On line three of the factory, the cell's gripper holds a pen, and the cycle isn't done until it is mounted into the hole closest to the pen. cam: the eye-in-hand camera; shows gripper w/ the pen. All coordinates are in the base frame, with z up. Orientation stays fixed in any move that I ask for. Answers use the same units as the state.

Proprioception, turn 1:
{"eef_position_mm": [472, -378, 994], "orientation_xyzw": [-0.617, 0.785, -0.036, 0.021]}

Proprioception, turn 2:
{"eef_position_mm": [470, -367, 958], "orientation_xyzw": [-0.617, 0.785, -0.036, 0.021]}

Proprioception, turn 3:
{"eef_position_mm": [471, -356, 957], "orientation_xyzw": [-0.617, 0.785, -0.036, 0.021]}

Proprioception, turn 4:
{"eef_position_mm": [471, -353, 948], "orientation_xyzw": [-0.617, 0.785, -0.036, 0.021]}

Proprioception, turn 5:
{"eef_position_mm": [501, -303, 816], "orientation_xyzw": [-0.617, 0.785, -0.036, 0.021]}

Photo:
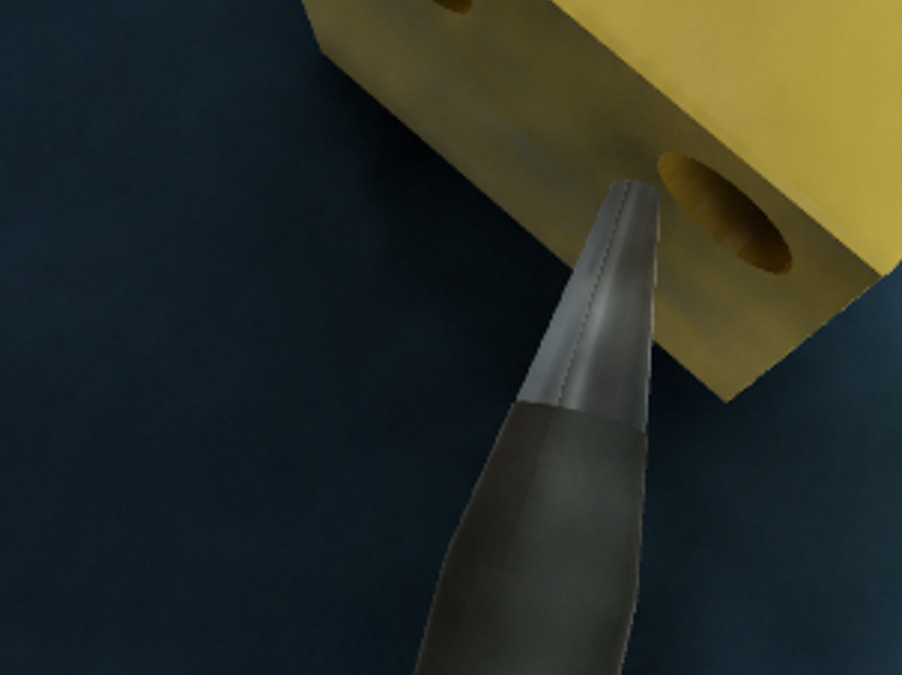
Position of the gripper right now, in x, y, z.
[501, -303, 816]
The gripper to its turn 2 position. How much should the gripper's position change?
[-31, -64, 142]
